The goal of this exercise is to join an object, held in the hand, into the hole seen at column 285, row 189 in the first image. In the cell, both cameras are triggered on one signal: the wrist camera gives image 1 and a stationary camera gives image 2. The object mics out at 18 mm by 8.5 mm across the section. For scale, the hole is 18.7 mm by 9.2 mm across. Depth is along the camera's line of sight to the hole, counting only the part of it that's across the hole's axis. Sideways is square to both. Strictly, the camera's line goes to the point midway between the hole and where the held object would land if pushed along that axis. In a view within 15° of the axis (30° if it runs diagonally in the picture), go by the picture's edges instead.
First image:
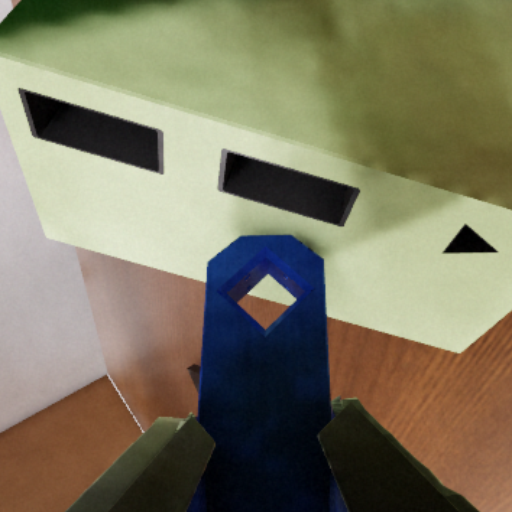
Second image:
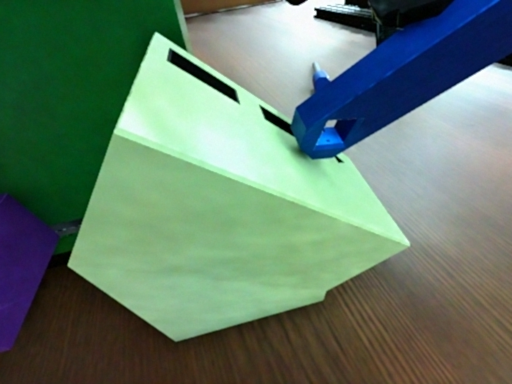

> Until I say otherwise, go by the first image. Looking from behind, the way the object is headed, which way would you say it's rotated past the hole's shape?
Counterclockwise.
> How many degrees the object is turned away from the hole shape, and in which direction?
10° counterclockwise
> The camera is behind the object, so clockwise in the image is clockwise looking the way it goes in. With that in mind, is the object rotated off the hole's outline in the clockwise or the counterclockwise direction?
It's rotated off in the counterclockwise direction.
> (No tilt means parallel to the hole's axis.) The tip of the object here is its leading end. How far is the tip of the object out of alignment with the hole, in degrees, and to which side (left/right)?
14 degrees, left
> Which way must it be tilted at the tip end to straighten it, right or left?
right
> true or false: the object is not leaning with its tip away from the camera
true
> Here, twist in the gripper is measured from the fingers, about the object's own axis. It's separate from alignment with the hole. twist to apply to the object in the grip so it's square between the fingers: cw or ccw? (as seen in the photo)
cw
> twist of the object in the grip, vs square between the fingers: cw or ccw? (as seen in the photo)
ccw
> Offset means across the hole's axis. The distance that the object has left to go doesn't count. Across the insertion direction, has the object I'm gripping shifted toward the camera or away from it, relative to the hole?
It has shifted away from the camera.
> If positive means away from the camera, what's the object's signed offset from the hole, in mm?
+13 mm
